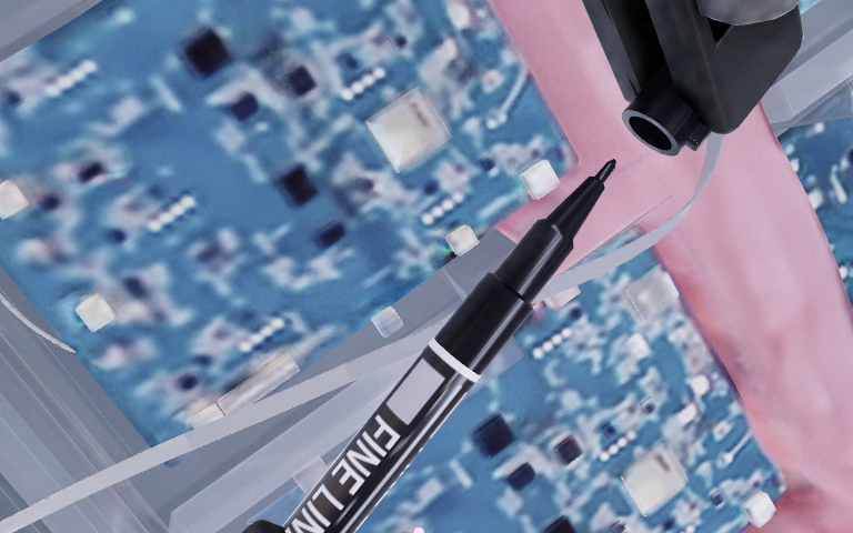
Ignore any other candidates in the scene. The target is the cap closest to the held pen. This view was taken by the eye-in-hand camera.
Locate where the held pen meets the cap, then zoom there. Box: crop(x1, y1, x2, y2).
crop(500, 70, 740, 310)
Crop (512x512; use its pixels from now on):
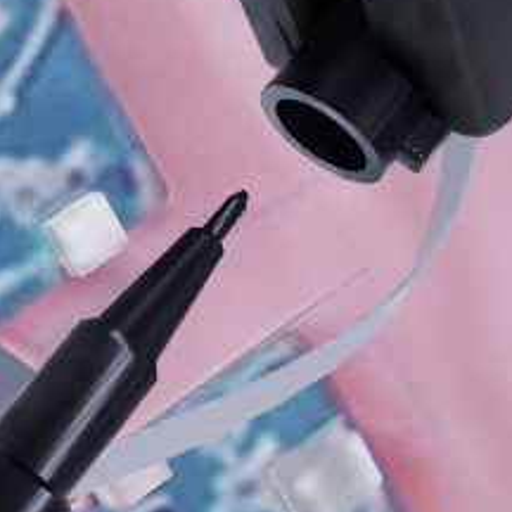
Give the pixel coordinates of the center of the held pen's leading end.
[245, 192]
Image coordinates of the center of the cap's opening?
[321, 134]
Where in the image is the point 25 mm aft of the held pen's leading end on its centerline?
[34, 454]
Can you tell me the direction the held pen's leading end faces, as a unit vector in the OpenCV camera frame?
[0.62, -0.78, -0.04]
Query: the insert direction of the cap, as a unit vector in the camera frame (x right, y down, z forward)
[0.64, -0.76, 0.10]
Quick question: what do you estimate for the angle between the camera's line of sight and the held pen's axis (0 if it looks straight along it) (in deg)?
79 degrees
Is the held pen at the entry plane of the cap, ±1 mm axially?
no
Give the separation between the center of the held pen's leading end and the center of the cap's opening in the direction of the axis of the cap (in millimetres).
7.0 mm
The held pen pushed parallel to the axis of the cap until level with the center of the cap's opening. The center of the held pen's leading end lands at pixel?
[303, 122]
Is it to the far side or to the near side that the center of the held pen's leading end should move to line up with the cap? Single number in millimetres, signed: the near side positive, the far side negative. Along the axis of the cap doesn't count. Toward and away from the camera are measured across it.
0.2
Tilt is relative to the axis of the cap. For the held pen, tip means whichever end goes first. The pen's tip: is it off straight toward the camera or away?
Toward, by 8°.
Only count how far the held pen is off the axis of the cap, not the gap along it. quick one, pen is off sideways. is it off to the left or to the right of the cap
to the left
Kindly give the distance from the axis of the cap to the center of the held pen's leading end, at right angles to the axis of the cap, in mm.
1.6 mm
